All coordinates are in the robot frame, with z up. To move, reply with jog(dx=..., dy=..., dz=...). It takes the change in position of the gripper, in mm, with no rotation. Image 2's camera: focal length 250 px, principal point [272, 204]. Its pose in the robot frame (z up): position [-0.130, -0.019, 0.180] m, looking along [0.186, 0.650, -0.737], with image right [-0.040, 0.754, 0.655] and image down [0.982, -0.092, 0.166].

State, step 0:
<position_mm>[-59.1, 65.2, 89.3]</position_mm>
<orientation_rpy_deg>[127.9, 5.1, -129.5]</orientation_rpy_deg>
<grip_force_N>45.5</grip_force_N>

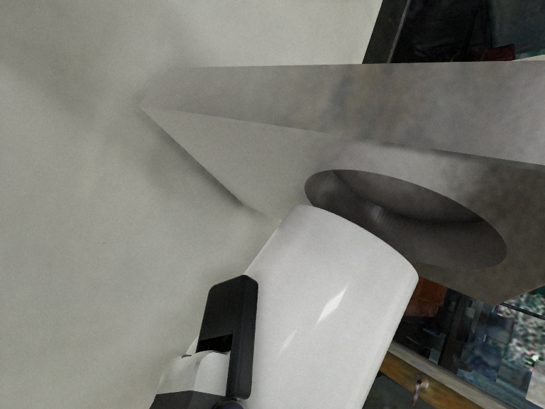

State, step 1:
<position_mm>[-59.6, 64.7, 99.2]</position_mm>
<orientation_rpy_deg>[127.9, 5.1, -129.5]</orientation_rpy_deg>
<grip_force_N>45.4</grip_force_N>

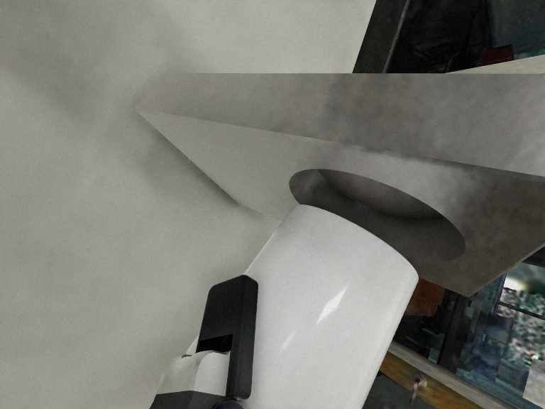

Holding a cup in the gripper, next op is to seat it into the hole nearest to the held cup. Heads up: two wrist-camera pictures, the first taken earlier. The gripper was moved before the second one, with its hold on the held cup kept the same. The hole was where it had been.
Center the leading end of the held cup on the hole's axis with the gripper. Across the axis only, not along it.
jog(dx=-10.3, dy=-13.7, dz=11.4)
